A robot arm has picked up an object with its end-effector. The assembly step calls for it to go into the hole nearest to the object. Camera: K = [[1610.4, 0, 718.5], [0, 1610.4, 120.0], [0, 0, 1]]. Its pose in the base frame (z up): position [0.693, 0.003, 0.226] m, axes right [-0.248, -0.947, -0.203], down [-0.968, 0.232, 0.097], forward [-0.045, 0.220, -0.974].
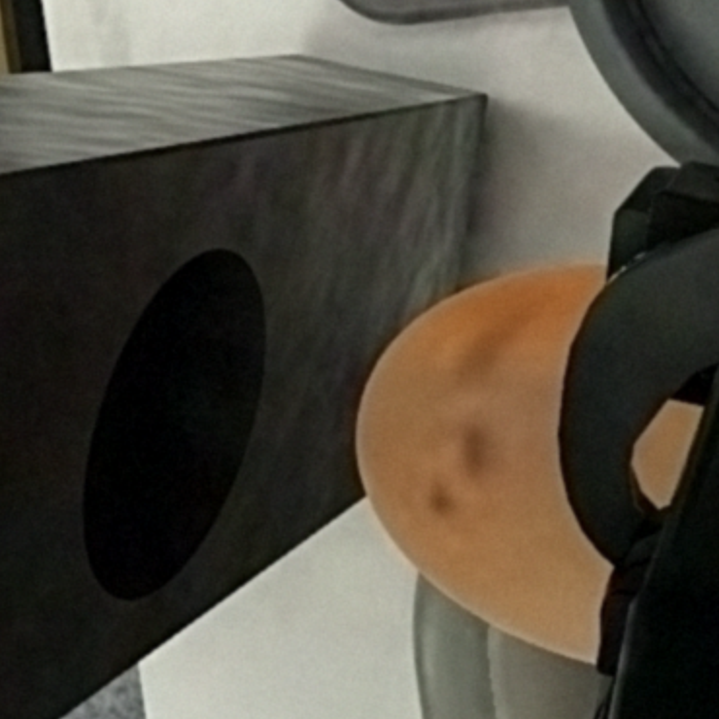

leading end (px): x=361, y=403
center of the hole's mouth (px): x=182, y=422
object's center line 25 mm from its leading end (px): x=623, y=460
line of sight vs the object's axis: 83°
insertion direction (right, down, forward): [-0.96, -0.20, 0.18]
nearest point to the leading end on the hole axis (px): x=344, y=463
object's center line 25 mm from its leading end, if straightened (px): x=616, y=467
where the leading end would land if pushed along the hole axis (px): x=200, y=363

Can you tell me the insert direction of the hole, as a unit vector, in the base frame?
[0.42, 0.91, 0.00]

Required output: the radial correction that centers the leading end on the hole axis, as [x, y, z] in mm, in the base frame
[-4.8, 2.3, 1.9]

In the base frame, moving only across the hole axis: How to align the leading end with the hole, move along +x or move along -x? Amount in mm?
-x, 5 mm

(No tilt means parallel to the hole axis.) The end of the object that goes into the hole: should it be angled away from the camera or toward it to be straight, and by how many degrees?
Away from the camera, 13°

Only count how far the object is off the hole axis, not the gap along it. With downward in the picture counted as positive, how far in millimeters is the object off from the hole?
-6 mm

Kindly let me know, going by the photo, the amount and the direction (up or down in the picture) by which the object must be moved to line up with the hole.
Down, 6 mm

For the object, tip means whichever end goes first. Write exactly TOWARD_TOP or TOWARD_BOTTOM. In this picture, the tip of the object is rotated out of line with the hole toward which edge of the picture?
TOWARD_BOTTOM
